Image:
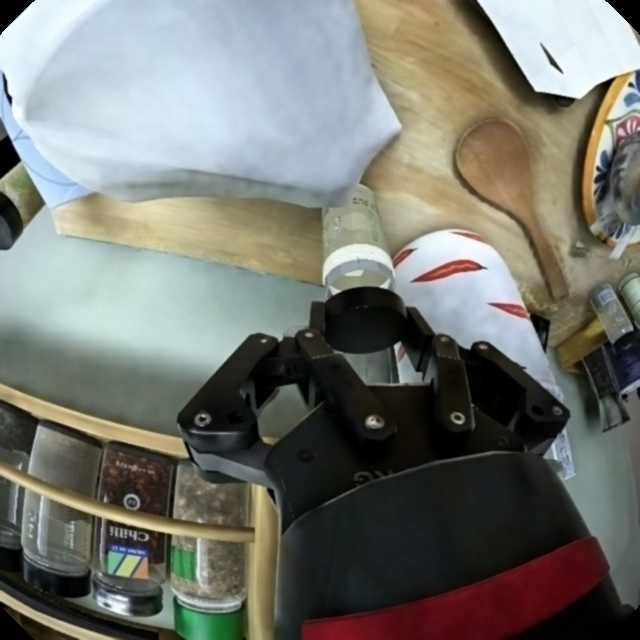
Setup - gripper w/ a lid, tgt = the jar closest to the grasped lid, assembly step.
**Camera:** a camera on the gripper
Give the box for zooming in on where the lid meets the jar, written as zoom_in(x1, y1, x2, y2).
zoom_in(270, 230, 430, 390)
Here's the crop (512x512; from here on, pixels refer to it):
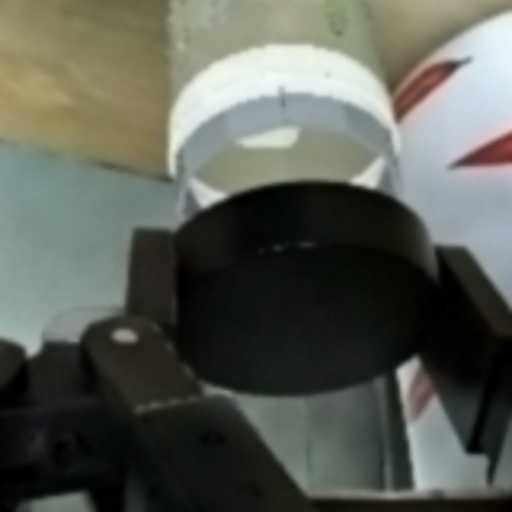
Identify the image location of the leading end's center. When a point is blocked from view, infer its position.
(296, 270)
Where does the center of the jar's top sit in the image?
(290, 202)
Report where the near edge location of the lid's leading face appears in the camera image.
(286, 179)
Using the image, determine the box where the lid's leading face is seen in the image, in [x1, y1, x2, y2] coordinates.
[157, 180, 432, 342]
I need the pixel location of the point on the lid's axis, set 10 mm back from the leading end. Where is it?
(301, 316)
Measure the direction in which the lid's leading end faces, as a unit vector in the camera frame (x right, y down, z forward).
[-0.01, -0.82, 0.57]
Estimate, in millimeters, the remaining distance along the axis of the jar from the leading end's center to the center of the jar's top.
17.7 mm
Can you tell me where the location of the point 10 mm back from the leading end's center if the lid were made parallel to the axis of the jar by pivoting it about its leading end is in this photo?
(301, 316)
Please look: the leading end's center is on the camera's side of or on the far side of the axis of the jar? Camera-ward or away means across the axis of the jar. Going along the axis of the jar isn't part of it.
Camera's side
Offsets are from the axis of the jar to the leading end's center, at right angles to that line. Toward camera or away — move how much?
1.9 mm away from the camera.
